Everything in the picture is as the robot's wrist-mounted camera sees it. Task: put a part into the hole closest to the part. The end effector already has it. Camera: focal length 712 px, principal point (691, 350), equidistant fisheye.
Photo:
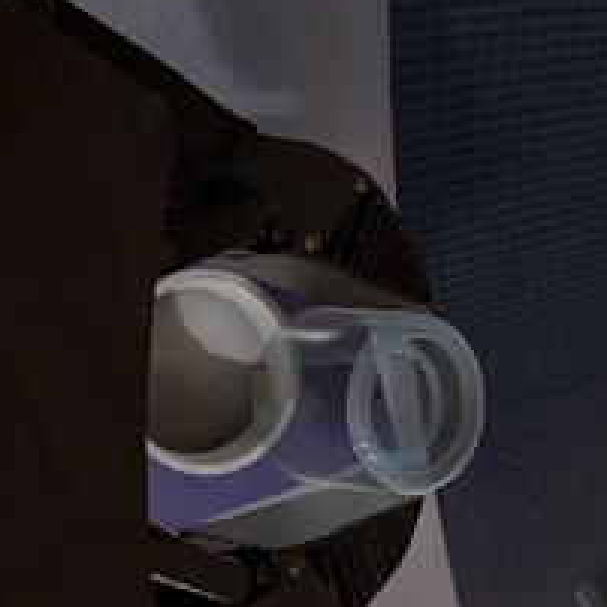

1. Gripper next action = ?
Swing the part's back end 13.2° nearer to the camera, pivoting on its leading end. Shift the part 3.0 mm toward the top of the picture and 33.6 mm nearer to the camera. Then slide it straight in.
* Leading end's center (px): (326, 396)
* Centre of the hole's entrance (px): (208, 372)
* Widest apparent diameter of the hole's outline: 186 px
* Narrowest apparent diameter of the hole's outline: 168 px
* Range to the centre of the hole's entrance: 20.9 cm
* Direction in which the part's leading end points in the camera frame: [-0.89, -0.01, 0.45]
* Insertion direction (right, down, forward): [-0.77, 0.01, 0.64]
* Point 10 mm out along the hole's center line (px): (215, 372)
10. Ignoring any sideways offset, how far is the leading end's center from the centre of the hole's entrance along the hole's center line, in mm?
Hard to tell when looking along the axis: about 0 to 21 mm. A side view would settle it.
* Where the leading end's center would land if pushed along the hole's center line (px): (314, 394)
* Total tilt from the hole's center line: 13.3°
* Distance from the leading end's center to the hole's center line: 33.7 mm
